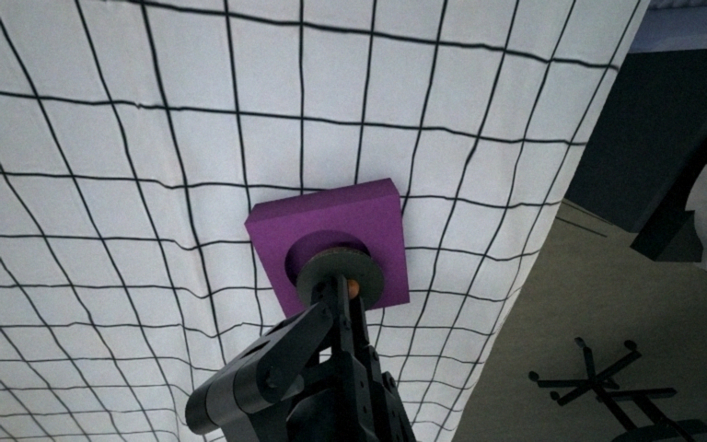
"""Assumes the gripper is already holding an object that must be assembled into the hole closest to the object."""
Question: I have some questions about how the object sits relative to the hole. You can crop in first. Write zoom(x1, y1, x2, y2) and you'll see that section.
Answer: zoom(230, 180, 410, 360)
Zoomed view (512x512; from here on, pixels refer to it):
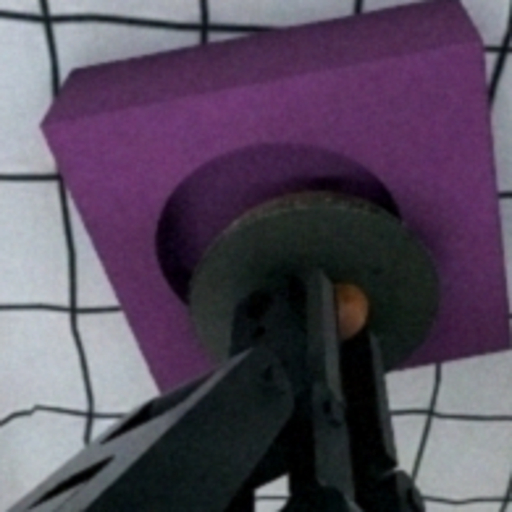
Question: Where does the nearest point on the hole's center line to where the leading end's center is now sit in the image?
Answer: (281, 250)
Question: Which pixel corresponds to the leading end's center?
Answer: (314, 275)
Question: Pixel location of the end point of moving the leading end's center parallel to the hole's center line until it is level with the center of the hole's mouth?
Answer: (314, 272)
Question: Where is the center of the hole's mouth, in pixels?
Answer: (281, 247)
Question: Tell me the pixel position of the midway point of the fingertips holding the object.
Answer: (311, 339)
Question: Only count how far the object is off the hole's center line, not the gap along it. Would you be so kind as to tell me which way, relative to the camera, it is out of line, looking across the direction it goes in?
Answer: Away from the camera
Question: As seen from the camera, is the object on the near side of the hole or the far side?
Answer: far
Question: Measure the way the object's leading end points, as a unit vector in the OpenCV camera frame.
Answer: [-0.08, -0.48, 0.87]
